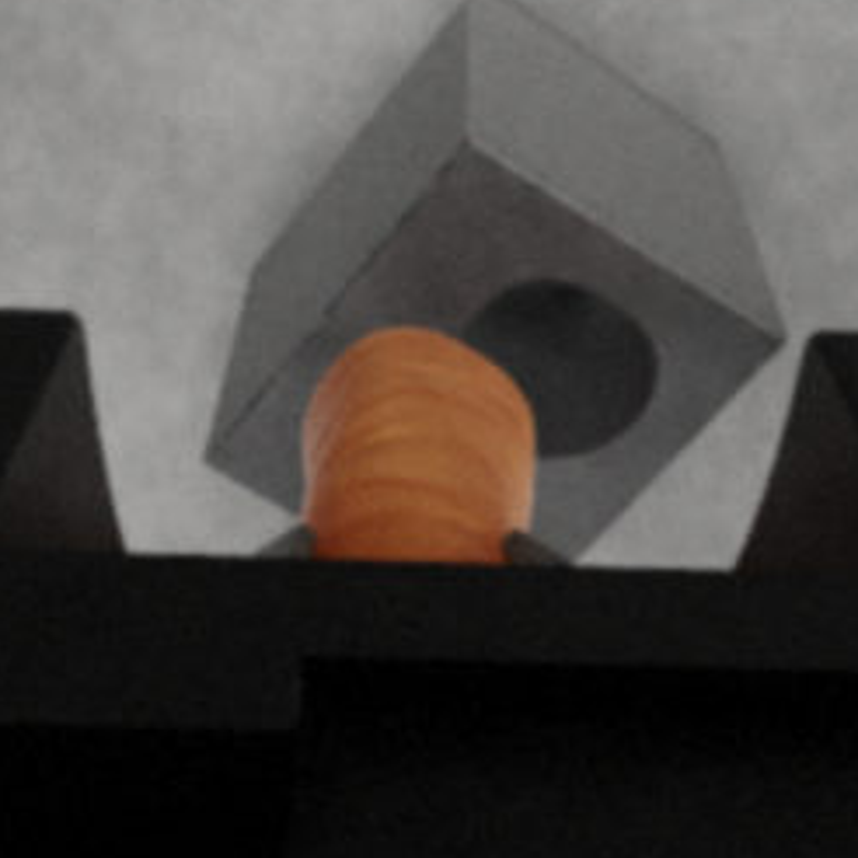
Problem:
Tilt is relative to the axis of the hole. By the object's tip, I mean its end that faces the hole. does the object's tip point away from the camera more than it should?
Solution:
yes
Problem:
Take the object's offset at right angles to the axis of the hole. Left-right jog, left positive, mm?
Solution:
-19.5 mm
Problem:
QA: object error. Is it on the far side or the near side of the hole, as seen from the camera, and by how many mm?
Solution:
Near side, 10.7 mm
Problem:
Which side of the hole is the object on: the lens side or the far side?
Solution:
the lens side
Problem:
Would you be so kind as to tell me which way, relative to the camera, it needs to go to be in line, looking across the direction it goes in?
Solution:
Away from the camera
